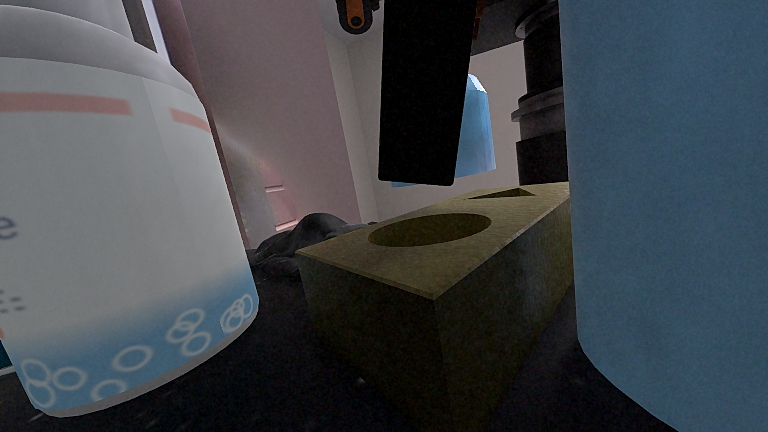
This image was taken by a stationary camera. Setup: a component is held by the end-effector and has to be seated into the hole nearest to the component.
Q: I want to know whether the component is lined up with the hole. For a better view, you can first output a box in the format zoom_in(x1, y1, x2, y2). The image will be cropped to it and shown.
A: zoom_in(300, 70, 540, 310)
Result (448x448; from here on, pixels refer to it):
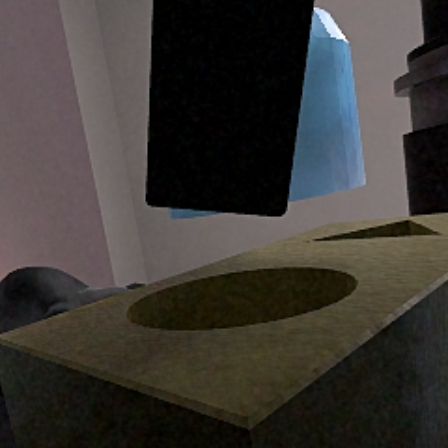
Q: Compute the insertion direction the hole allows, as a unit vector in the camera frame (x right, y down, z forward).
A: [0.18, 0.97, 0.16]
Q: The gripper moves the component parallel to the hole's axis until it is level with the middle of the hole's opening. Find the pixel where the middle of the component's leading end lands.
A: (272, 271)
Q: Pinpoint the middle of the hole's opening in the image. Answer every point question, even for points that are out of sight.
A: (235, 292)
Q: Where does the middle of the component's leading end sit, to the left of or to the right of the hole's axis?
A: Right
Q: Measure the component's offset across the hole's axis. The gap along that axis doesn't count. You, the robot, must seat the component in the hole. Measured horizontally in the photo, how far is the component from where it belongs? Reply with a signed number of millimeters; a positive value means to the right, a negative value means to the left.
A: +7.5 mm
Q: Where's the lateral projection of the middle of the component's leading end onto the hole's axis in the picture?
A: (223, 211)
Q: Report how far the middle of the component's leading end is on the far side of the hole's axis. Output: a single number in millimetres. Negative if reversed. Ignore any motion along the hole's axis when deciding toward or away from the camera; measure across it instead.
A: 14.8
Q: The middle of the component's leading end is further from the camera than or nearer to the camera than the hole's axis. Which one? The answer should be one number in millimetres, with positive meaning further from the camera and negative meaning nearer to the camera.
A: 14.8
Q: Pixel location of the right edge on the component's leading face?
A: (362, 183)
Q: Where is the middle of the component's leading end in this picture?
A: (262, 201)
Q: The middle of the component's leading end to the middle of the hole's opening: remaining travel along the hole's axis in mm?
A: 15.0 mm
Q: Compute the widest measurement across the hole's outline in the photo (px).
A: 233
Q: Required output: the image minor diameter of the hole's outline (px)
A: 54
